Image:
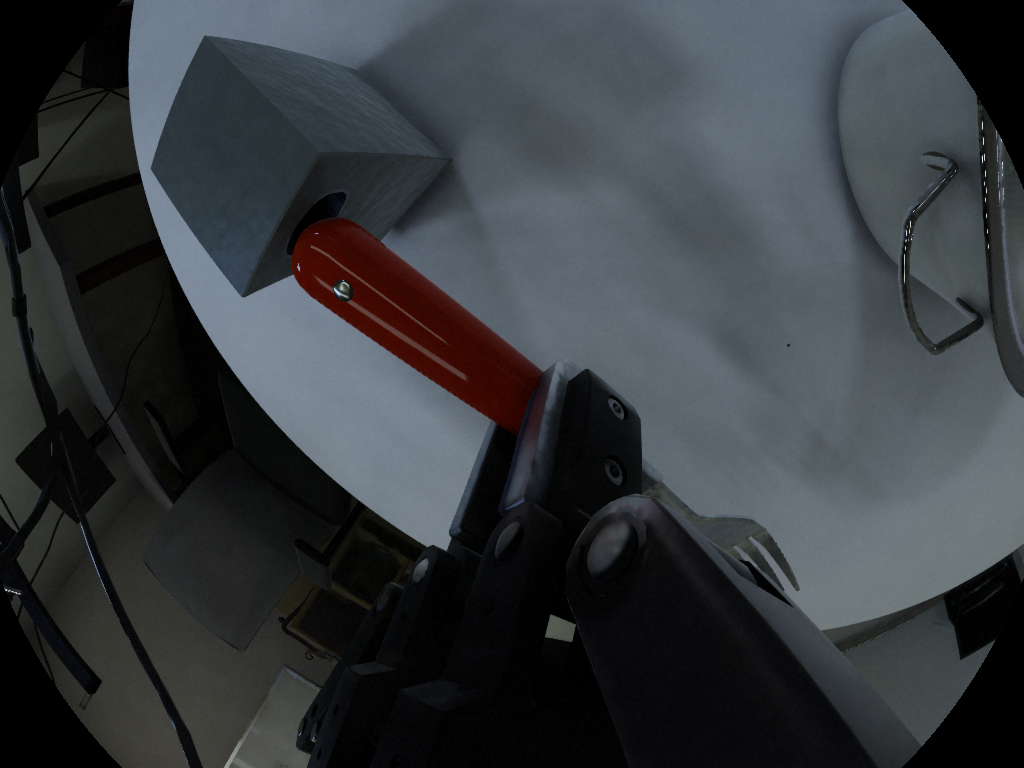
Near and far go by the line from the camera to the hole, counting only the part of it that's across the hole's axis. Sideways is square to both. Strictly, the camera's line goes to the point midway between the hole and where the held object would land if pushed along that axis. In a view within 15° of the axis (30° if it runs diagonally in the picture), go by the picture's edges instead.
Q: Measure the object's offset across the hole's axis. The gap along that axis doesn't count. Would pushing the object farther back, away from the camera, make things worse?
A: No
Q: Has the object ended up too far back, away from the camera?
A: No
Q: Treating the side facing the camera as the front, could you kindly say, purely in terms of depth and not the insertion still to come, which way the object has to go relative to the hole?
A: Toward the back
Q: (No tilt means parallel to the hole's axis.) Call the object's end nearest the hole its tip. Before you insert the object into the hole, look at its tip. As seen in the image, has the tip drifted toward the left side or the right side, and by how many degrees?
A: The left side, 10.7 degrees
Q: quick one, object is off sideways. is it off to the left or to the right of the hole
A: to the left
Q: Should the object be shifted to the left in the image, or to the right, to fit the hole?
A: It should be shifted to the right.
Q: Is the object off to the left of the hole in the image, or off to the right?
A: It's off to the left.
